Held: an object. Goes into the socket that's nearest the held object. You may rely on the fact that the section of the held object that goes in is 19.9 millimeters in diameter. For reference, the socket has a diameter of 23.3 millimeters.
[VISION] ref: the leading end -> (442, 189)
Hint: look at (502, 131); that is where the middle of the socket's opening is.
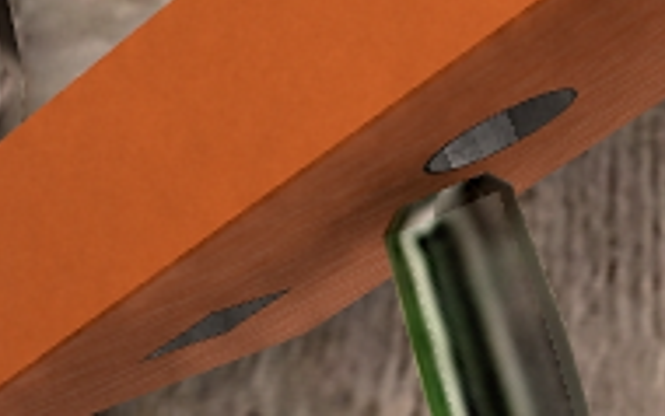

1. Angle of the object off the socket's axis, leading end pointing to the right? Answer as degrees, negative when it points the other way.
+5

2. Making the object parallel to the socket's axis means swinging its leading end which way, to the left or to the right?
Left

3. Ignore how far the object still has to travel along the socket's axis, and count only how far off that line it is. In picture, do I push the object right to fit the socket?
Yes

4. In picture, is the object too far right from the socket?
No

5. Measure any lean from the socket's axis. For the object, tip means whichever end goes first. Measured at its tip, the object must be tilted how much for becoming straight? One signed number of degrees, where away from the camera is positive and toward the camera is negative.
+11°
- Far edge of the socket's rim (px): (506, 146)
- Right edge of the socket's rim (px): (572, 96)
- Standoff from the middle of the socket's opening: 3 mm
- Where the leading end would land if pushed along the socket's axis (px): (433, 168)
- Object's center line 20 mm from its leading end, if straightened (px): (497, 324)
